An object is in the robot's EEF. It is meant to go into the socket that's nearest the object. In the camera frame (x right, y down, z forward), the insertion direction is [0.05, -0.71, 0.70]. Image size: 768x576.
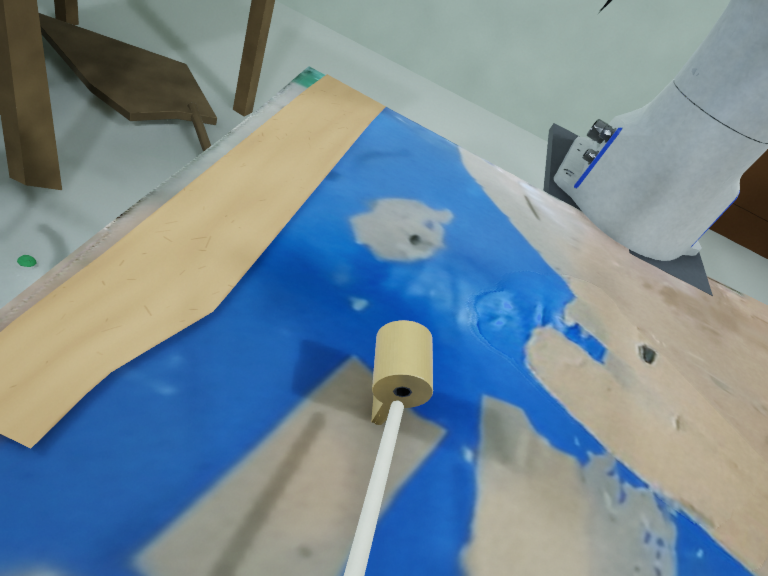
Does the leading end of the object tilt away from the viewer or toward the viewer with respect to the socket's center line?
away
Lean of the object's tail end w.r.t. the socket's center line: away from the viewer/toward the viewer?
toward
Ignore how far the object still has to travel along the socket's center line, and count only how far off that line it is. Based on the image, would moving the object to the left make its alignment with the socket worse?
Yes
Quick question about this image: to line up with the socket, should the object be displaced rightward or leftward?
It should be displaced rightward.
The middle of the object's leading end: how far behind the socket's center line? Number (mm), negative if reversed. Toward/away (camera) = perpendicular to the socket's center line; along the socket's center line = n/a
0
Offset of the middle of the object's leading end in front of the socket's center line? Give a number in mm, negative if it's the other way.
0
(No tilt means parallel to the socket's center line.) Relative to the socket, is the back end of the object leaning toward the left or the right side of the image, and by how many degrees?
Toward the left side, 9 degrees
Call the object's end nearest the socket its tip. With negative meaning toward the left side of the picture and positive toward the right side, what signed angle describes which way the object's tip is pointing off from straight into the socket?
+9°
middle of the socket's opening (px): [402, 391]
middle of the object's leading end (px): [397, 404]
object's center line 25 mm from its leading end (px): [388, 442]
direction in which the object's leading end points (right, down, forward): [0.20, -0.52, 0.83]
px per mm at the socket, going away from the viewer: 1.1
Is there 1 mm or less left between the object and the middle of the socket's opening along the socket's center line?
no
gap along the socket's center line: 7 mm
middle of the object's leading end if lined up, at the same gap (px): [402, 404]
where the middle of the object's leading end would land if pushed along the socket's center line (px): [398, 391]
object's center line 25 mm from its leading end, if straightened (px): [396, 450]
